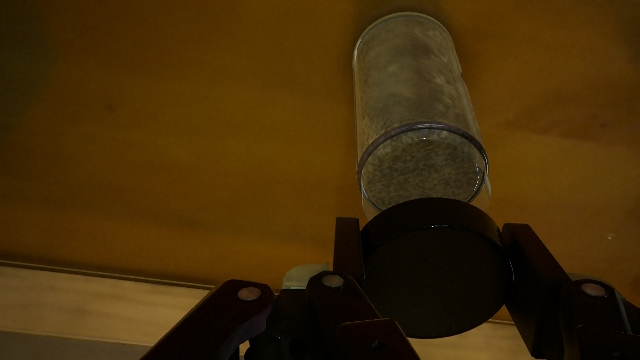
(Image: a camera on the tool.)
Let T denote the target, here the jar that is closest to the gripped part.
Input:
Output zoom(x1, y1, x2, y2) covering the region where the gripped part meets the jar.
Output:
zoom(260, 70, 530, 340)
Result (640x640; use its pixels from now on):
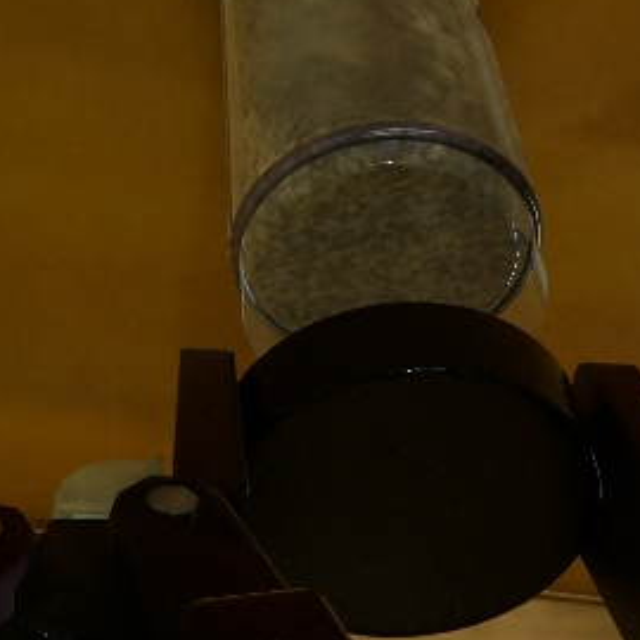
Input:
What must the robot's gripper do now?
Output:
Tilt the gripped part's back end 2° left and 7° farther from the camera, pivoting on its leading end. Move the gripped part 2.2 mm right and 3.6 mm closer to the camera. Then slide it straight on.
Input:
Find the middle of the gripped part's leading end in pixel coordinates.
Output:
(395, 443)
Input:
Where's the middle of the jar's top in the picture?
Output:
(393, 309)
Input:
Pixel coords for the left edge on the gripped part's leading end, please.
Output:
(218, 469)
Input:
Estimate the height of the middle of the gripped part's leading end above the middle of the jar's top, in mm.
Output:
19.6 mm
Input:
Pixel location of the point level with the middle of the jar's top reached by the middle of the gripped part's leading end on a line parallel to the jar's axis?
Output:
(379, 330)
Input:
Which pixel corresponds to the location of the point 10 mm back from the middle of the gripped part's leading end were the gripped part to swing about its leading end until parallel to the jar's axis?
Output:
(404, 508)
